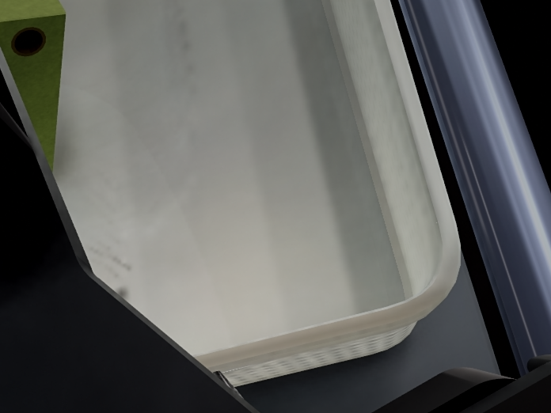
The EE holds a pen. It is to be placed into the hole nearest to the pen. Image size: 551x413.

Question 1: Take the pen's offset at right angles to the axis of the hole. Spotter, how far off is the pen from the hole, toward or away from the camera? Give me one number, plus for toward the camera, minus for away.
-2.0 mm
